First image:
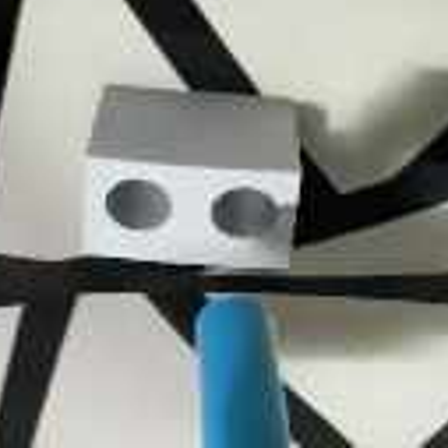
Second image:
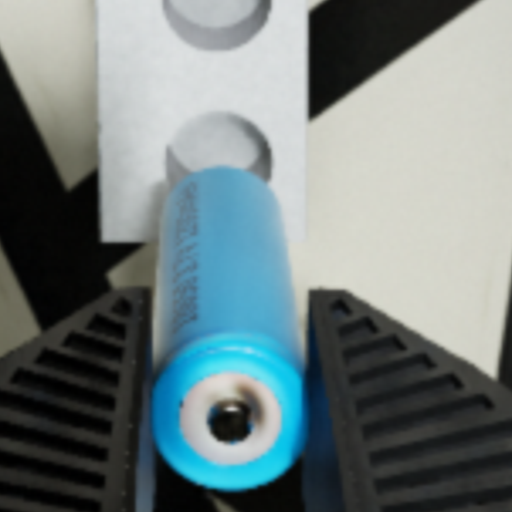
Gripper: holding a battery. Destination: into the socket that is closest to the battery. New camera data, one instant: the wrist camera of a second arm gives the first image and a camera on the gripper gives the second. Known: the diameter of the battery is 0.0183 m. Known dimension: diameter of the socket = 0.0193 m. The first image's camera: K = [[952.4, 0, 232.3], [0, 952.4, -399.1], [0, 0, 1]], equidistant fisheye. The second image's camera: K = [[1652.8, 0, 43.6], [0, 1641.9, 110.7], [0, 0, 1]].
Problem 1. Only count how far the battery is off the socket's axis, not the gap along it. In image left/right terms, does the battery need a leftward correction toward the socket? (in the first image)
No

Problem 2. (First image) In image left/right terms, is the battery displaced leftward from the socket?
Yes

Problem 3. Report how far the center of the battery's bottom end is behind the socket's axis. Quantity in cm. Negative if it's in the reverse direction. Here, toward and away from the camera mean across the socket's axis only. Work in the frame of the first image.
-0.01

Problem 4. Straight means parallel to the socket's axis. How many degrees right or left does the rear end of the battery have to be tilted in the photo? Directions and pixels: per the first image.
3.4° left.

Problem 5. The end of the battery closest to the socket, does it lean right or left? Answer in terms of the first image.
It leans left.
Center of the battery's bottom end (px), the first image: [234, 321]
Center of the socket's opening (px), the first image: [244, 213]
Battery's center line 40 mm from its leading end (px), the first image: [245, 436]
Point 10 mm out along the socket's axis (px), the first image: [244, 233]
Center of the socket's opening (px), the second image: [218, 163]
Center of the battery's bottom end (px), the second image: [221, 222]
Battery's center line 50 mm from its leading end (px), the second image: [227, 358]
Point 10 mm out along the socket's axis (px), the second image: [219, 177]
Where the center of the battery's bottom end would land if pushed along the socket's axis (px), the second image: [217, 148]
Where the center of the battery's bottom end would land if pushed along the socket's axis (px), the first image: [234, 213]
